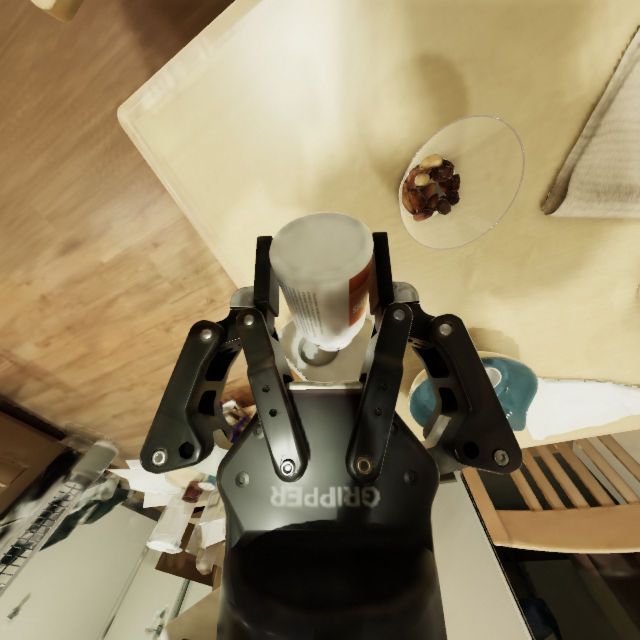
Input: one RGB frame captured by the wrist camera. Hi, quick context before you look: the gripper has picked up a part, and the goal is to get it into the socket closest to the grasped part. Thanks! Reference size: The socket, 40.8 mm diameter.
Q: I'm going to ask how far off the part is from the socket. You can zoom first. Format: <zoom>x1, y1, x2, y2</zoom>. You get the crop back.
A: <zoom>210, 210, 480, 480</zoom>
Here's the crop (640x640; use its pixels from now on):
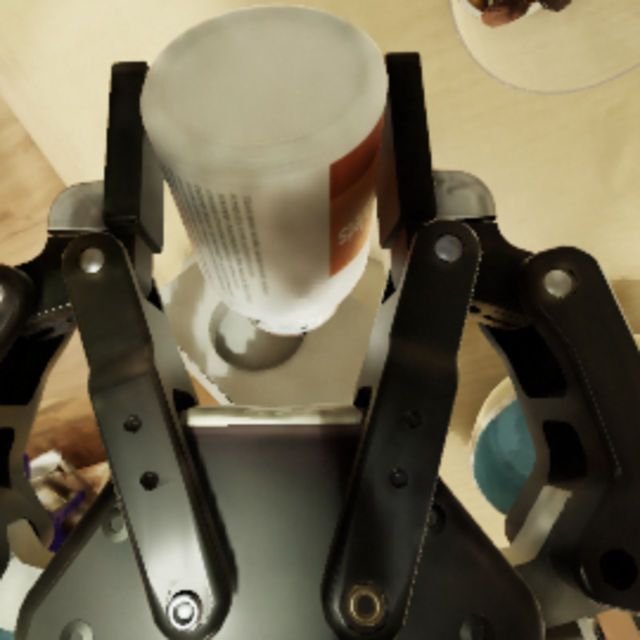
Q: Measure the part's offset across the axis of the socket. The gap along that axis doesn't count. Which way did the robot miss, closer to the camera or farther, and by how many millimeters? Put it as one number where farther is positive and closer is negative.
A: -10 mm
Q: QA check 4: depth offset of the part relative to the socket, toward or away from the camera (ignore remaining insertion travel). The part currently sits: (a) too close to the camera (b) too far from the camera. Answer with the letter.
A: a
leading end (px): [288, 288]
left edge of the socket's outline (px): [208, 334]
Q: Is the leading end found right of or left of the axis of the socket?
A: right
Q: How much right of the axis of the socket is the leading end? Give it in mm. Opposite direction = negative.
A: +14
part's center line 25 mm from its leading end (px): [282, 246]
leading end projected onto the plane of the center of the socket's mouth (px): [295, 339]
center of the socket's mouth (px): [257, 324]
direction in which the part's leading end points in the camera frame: [0.11, 0.55, 0.83]
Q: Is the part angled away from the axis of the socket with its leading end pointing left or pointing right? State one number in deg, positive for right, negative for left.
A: 0.0
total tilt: 1.2°
